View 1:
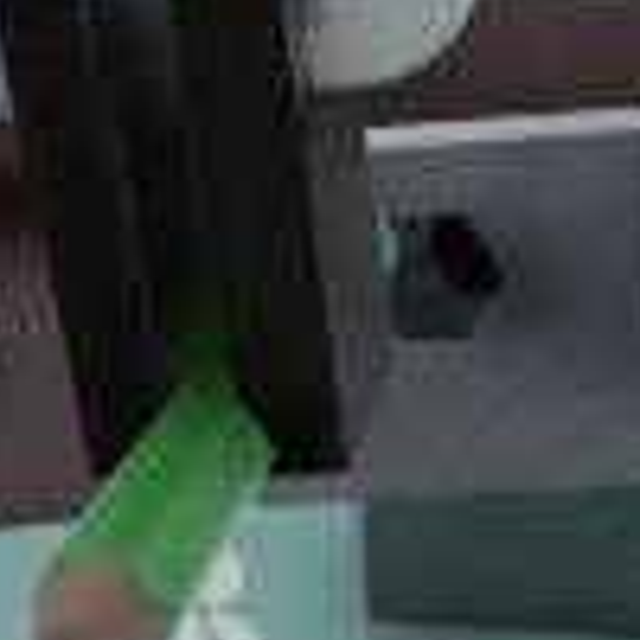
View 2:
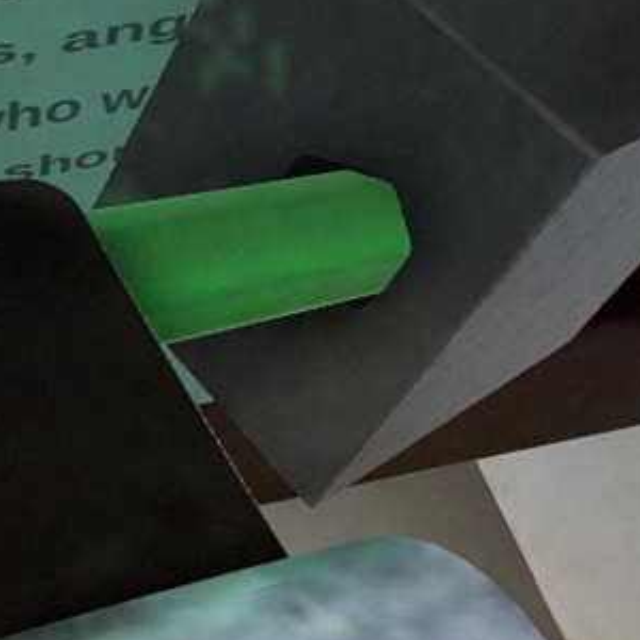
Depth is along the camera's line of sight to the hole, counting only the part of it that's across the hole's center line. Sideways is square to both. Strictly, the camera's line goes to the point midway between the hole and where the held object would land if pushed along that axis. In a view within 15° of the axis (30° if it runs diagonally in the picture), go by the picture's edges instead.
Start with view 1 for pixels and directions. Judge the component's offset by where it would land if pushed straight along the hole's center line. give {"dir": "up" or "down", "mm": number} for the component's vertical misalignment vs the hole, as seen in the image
{"dir": "up", "mm": 3}
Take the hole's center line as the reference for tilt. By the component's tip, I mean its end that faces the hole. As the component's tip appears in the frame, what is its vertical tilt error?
Tip tilted up
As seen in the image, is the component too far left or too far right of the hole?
Too far left
